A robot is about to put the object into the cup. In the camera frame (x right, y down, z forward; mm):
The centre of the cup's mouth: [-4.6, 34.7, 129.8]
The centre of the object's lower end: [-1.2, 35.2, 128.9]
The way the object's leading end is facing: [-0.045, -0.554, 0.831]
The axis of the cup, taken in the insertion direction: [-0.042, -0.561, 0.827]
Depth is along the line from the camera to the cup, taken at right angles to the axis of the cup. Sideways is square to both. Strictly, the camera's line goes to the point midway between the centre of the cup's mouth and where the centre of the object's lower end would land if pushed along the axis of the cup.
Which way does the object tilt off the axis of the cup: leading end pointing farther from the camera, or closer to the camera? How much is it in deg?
0°

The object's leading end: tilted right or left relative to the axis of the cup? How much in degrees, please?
0°

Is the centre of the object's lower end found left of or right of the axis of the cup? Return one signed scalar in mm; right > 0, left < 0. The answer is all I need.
+3.3
